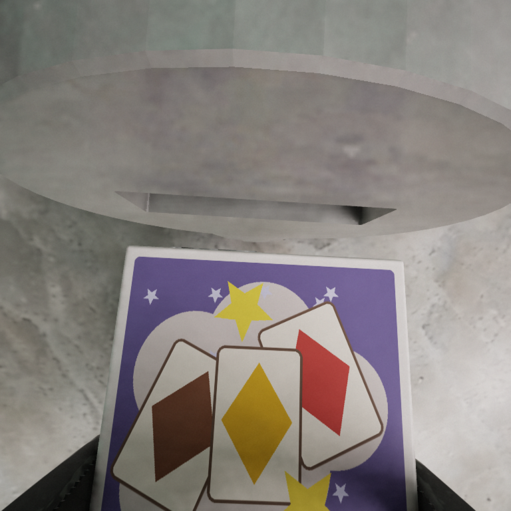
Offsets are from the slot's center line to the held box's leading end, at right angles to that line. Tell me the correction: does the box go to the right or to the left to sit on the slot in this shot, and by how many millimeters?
To the left, 2.5 millimeters
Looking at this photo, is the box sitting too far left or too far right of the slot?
It's sitting too far right.
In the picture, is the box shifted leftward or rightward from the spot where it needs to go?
It's shifted rightward.
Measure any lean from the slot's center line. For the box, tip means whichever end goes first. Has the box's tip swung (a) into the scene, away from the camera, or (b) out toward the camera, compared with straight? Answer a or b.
a
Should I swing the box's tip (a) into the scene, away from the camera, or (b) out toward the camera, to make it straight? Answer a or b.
b
